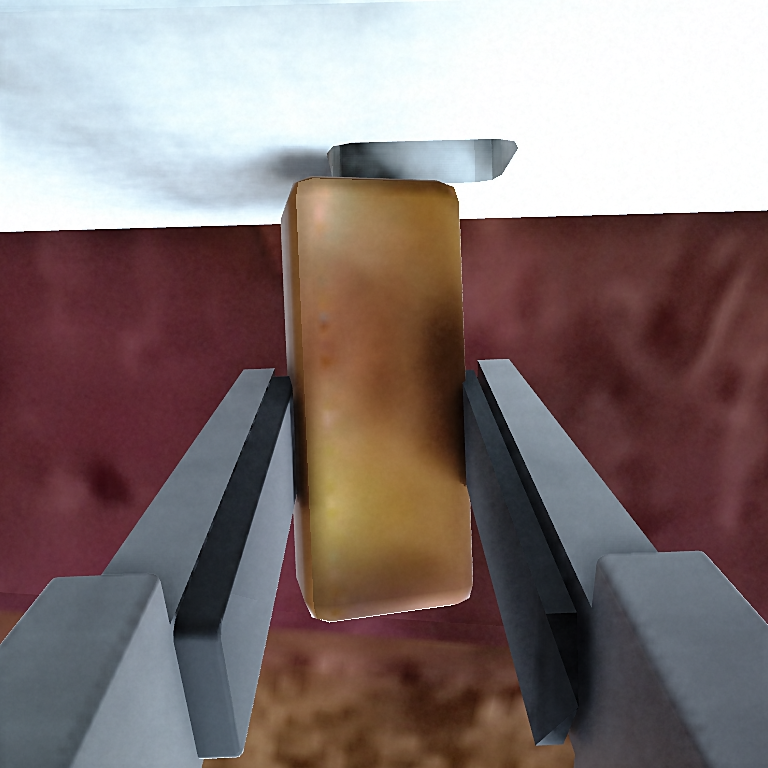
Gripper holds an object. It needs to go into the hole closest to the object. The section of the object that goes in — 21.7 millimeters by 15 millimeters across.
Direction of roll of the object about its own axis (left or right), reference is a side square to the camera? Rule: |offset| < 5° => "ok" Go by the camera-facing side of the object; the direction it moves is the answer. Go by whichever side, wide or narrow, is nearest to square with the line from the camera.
right

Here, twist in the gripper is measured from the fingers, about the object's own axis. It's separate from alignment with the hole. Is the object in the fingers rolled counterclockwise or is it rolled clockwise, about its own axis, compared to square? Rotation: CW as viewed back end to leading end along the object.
clockwise

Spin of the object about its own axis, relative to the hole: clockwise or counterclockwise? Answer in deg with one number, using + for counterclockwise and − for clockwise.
-14

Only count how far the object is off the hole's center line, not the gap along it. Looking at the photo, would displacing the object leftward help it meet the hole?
No

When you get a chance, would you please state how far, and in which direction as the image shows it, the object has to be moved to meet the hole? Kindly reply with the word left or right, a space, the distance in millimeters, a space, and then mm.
right 7.0 mm

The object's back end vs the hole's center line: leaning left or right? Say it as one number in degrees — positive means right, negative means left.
1

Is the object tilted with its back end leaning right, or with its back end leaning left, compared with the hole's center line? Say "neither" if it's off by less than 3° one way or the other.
neither

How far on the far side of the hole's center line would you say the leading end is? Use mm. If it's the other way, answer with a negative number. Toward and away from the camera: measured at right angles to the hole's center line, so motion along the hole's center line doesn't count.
-0.6

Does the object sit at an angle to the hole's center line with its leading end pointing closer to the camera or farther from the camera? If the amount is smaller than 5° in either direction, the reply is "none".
none

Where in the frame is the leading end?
(366, 188)

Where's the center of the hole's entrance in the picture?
(419, 164)

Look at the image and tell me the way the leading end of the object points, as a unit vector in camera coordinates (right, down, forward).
[-0.04, -1.00, -0.03]

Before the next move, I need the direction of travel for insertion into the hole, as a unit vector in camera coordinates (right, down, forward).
[-0.03, -1.00, -0.02]

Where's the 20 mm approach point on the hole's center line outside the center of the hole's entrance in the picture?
(424, 318)

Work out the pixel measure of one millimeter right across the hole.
7.7

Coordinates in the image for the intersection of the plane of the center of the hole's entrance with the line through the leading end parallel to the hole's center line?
(366, 165)
